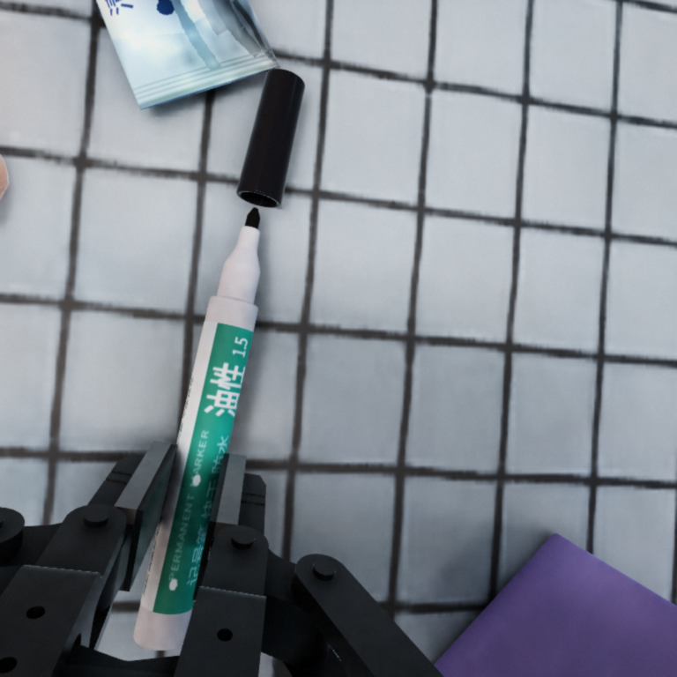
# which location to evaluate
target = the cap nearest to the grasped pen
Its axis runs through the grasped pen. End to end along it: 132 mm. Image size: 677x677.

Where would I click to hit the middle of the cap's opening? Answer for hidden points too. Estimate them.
(258, 199)
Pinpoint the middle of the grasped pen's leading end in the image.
(255, 208)
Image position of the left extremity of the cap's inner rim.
(240, 194)
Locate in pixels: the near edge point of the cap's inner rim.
(259, 194)
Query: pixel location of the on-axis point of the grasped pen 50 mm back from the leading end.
(221, 360)
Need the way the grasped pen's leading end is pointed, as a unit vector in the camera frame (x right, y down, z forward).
[0.19, -0.97, 0.13]
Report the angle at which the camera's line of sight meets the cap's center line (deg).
74°
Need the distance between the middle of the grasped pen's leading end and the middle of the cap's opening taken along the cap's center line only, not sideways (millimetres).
3.8 mm
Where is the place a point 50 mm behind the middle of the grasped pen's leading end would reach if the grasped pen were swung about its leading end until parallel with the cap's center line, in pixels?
(220, 360)
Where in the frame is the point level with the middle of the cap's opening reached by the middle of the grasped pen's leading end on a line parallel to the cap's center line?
(258, 197)
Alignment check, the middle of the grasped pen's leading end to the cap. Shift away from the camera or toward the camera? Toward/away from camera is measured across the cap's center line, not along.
away
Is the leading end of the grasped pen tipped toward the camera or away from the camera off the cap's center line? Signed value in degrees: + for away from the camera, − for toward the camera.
4
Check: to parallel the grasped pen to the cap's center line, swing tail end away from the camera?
yes
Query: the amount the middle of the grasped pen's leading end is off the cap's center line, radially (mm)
2.8 mm
